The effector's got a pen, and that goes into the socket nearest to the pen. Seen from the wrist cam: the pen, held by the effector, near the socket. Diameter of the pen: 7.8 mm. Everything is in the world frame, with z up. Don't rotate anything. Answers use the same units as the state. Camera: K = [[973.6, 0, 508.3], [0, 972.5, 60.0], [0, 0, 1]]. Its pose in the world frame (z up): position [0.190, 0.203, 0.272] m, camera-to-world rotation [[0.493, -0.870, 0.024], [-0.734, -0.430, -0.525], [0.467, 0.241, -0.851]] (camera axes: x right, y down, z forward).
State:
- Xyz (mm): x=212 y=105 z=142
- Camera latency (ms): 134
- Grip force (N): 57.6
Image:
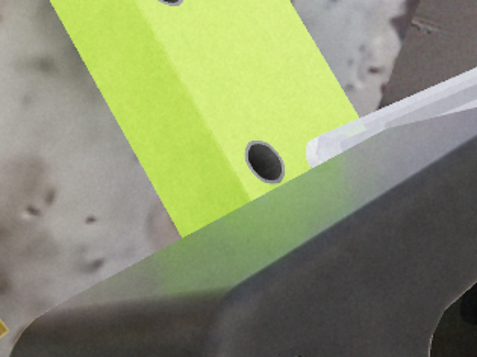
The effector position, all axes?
x=212 y=105 z=142
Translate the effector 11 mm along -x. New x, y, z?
x=201 y=105 z=142
